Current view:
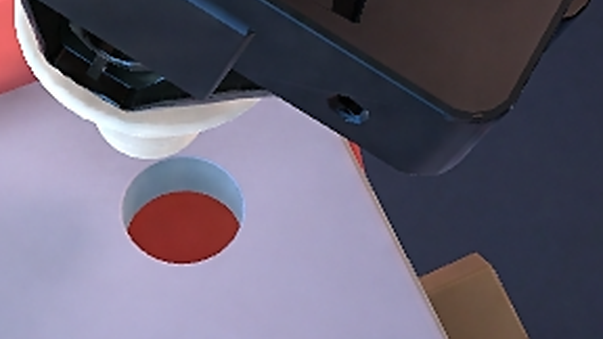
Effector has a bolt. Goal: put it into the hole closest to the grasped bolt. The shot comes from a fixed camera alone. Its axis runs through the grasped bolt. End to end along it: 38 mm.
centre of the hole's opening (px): (182, 209)
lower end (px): (147, 117)
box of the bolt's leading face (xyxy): [95, 71, 200, 163]
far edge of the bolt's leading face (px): (144, 71)
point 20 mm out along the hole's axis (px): (177, 132)
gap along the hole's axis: 18.2 mm
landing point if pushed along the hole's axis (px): (153, 187)
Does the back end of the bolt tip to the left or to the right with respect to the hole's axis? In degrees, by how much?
right, 4.7°
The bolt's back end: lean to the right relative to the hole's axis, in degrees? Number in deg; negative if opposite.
4.7
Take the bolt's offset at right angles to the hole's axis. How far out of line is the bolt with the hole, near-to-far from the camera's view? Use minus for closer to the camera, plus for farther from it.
+3.5 mm
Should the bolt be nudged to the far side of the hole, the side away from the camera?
No
